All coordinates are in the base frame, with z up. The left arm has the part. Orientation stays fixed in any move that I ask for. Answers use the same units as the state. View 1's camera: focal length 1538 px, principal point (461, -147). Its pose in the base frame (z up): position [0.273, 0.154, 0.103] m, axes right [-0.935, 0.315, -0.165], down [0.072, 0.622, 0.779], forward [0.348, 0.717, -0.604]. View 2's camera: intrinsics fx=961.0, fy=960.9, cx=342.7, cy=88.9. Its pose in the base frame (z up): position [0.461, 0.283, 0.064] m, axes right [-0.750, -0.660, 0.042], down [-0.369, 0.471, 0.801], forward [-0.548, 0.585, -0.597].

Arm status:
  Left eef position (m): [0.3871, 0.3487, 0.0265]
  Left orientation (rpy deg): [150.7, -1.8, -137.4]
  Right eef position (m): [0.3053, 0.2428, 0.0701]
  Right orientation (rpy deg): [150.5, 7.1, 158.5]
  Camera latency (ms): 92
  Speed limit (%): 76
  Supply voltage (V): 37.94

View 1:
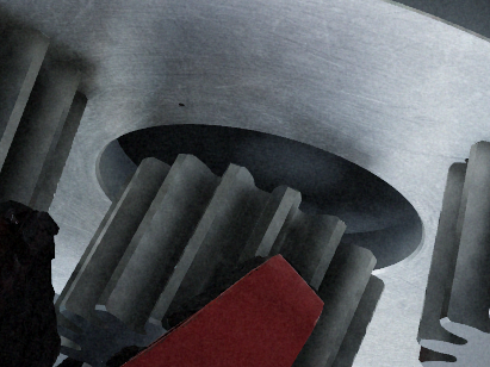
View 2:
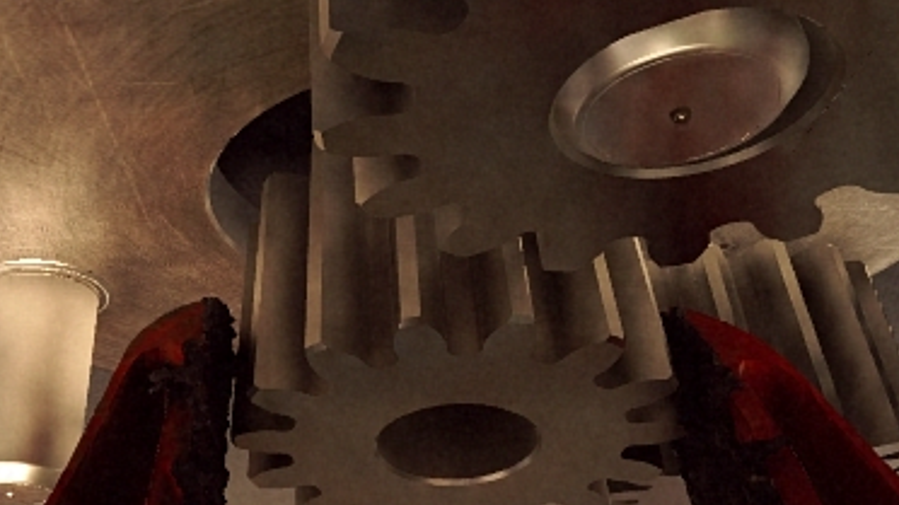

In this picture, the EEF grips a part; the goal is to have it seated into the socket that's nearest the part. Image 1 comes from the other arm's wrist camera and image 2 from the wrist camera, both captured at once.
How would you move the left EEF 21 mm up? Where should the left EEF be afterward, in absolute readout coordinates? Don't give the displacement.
[0.3871, 0.3487, 0.0475]
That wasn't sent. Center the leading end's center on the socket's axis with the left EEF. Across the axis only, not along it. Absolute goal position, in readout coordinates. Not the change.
[0.3877, 0.3488, 0.0265]
